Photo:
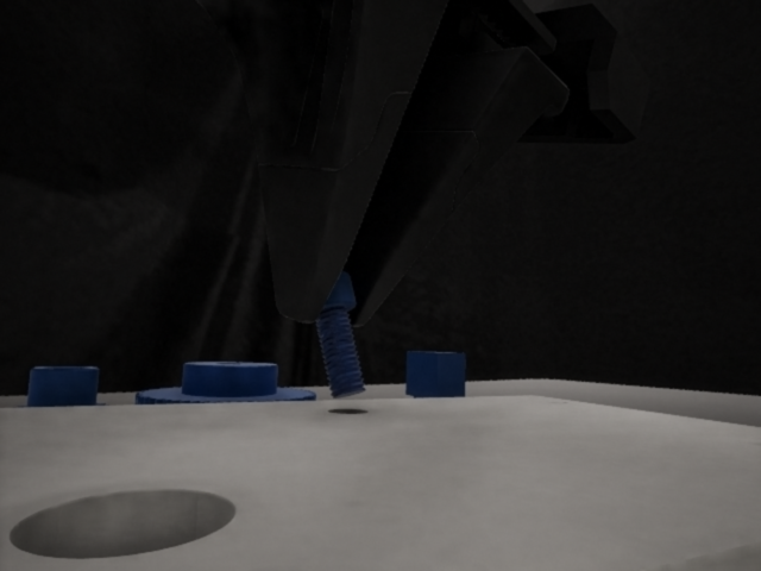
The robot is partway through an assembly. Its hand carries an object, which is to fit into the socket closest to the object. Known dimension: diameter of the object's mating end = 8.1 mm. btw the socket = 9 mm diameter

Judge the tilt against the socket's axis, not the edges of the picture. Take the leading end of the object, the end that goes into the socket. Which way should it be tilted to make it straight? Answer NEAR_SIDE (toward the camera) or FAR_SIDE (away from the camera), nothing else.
FAR_SIDE
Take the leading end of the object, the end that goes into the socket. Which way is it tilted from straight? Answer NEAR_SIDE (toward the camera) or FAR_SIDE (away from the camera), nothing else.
NEAR_SIDE
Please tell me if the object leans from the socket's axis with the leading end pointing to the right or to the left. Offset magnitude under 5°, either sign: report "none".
Right
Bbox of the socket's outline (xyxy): [328, 408, 367, 413]
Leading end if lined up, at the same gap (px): (348, 394)
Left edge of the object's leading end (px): (331, 398)
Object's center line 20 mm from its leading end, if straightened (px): (351, 307)
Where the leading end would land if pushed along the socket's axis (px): (348, 410)
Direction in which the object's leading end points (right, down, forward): [0.23, 0.93, -0.29]
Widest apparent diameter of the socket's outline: 40 px
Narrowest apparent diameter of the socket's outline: 5 px
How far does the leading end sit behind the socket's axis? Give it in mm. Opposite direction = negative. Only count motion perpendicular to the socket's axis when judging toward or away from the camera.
0.5
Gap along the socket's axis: 3.6 mm
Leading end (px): (348, 394)
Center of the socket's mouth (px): (348, 411)
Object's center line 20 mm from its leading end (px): (331, 311)
